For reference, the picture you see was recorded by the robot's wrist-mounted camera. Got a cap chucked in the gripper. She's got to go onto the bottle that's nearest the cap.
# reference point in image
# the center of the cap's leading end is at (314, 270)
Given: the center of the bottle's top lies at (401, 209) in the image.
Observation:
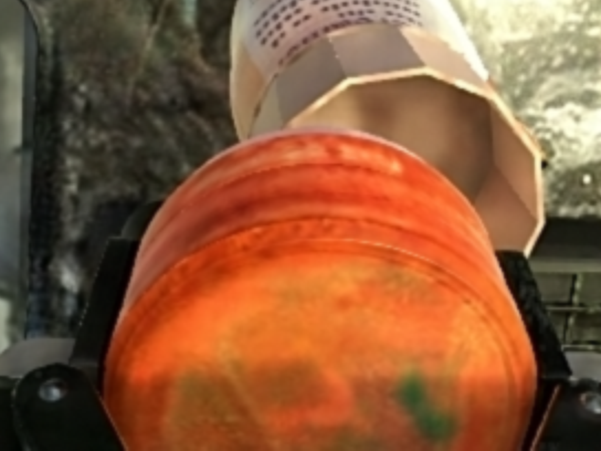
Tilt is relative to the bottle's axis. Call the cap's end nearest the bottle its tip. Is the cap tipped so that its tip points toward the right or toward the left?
Its tip points toward the right.

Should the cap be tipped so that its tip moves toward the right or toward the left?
Its tip should move toward the left.
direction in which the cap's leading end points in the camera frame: [-0.03, -0.37, 0.93]

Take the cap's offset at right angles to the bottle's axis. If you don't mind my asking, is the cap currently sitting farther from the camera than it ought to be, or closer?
farther

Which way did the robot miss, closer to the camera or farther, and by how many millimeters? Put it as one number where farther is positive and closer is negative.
+1.0 mm

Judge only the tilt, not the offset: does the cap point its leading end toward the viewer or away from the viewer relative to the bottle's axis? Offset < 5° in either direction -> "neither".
toward

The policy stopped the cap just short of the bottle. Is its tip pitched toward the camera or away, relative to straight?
Its tip is pitched toward the camera.
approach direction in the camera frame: [-0.10, -0.24, 0.97]

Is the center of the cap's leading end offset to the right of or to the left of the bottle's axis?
left
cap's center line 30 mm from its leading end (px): (318, 378)
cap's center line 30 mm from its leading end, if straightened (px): (330, 358)
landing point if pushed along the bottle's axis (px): (309, 241)
